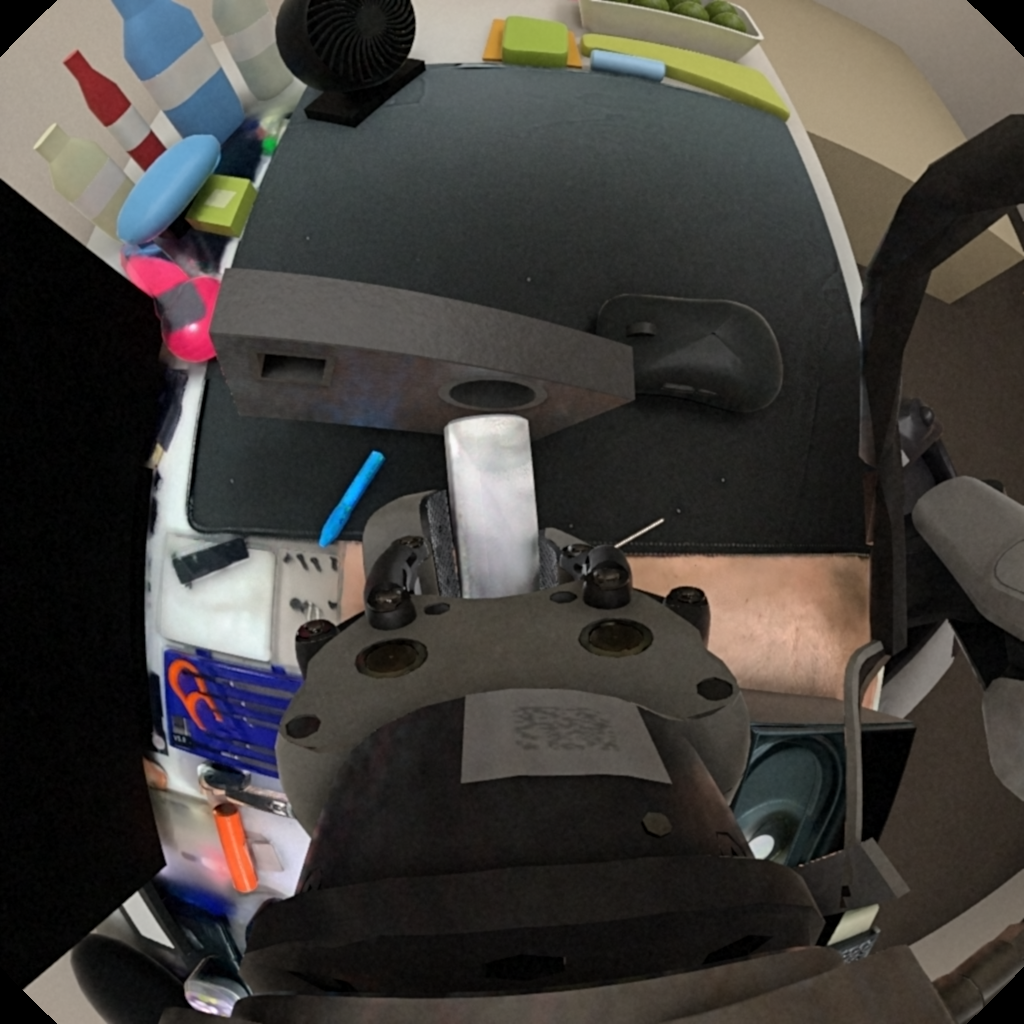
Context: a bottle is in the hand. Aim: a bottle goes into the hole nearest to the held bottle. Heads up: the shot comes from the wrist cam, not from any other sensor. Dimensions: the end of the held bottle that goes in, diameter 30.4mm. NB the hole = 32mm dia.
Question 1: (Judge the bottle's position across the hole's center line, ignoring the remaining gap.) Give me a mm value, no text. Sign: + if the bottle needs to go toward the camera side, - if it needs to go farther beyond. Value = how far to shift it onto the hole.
2

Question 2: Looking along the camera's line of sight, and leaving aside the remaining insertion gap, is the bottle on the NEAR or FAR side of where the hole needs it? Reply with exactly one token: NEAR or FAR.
FAR

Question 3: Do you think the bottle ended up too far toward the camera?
No

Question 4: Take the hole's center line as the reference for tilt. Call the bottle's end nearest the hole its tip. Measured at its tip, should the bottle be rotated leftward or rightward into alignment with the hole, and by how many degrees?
Rightward, 6.7°

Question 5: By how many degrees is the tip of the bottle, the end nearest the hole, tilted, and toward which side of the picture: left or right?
6.7° to the left

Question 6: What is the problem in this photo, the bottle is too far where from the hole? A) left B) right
A

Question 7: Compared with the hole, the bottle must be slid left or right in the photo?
Right

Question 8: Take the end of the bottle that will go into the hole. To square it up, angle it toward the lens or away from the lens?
Away from the lens

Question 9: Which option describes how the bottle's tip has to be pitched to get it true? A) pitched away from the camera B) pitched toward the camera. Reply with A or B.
A
